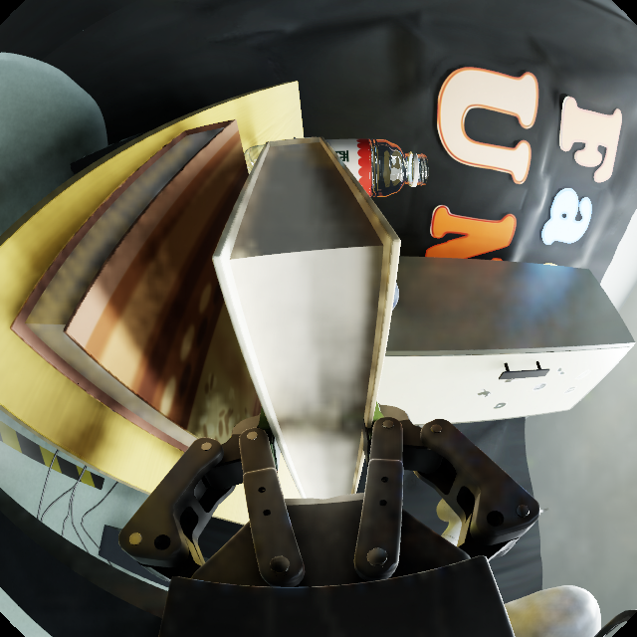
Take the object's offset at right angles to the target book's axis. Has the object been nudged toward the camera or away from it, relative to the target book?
Toward it
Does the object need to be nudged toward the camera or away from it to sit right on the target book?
Away from it
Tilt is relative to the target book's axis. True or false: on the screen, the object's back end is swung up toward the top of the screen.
True
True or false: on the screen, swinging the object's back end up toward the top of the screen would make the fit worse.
True
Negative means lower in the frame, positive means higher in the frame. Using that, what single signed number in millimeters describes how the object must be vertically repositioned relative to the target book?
+2.4 mm
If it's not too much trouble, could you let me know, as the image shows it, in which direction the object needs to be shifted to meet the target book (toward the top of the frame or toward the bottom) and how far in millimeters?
Toward the top of the frame, 2.4 mm
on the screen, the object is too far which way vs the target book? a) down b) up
a
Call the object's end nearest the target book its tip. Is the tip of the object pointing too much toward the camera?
Yes
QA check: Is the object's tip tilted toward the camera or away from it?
The tip is tilted 7° toward the camera.
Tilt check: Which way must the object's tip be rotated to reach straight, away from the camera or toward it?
The tip must be rotated 7° away from the camera.
